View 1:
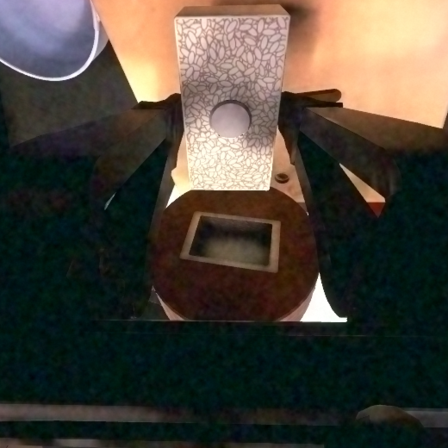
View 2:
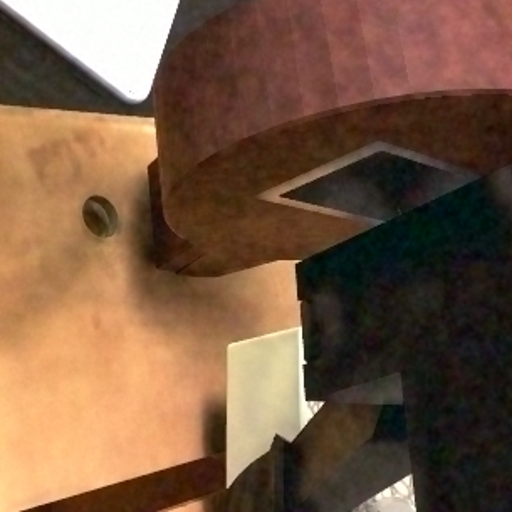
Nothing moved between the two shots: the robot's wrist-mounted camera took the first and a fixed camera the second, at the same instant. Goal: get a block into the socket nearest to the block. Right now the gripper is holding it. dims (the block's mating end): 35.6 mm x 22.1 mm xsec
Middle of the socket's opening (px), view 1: (231, 238)
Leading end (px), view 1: (229, 175)
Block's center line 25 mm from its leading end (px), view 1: (230, 129)
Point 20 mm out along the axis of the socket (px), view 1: (229, 211)
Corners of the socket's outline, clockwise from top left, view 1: (200, 215), (272, 223), (269, 266), (188, 254)
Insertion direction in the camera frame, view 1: [0.07, 0.74, 0.67]
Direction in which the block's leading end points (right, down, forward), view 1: [0.01, 0.81, 0.58]
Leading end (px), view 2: (339, 341)
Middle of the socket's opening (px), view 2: (392, 191)
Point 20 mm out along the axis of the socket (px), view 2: (412, 300)
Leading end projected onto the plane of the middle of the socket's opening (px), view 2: (322, 228)
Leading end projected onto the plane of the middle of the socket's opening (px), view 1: (231, 205)
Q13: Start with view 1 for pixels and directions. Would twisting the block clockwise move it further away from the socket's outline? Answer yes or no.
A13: No
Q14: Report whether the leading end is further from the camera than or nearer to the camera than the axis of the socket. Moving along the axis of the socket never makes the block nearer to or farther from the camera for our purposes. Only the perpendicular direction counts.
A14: Further
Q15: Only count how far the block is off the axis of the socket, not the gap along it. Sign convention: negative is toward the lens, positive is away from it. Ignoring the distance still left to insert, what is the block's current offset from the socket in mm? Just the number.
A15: 20.3
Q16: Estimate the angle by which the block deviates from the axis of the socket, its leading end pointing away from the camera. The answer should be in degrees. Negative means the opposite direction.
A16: -6
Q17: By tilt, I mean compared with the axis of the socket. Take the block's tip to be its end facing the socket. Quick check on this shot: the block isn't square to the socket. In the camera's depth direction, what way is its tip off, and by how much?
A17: Toward the camera, 6°
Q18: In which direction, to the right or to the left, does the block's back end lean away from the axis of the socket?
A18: Right
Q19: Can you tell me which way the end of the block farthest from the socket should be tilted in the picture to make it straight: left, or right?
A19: Left
